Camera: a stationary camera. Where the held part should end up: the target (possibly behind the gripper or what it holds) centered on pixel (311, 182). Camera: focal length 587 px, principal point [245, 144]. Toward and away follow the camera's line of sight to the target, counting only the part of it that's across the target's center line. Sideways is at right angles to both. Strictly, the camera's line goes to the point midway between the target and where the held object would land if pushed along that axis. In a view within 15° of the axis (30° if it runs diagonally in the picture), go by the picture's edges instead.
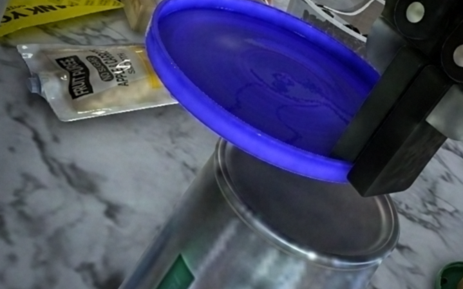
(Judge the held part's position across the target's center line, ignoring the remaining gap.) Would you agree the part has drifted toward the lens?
No
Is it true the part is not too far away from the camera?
No
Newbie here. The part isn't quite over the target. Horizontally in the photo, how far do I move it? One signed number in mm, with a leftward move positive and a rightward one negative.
-24 mm
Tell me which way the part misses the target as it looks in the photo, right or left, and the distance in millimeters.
Left, 24 millimeters
